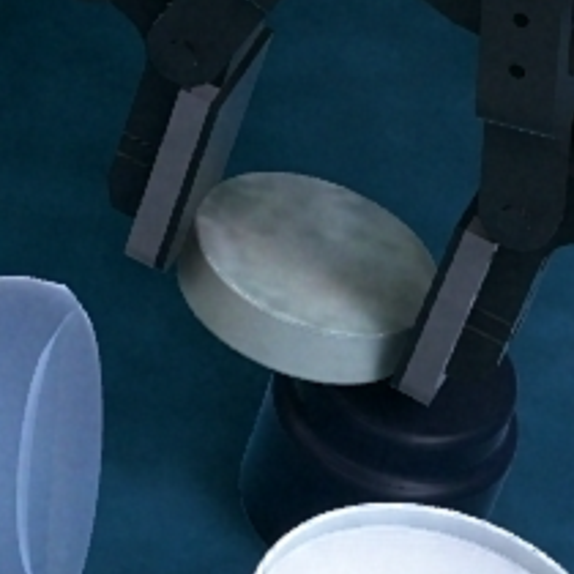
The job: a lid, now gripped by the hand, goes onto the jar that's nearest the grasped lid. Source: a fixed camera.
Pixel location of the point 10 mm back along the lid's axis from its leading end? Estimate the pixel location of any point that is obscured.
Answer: [318, 252]

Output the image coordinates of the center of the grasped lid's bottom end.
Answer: [298, 302]

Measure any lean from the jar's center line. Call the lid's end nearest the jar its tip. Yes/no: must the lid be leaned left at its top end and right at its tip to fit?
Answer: yes

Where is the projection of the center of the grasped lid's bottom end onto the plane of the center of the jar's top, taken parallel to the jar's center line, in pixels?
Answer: [290, 325]

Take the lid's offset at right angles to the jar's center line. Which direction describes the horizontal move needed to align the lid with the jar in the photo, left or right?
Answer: Right

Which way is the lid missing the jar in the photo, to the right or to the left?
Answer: It's missing it to the left.

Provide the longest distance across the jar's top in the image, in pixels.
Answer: 218 px

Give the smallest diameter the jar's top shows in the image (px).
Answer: 148 px

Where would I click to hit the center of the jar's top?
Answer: [414, 360]

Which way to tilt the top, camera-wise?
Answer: Toward the camera.

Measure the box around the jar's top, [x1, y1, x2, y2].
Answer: [308, 281, 520, 442]
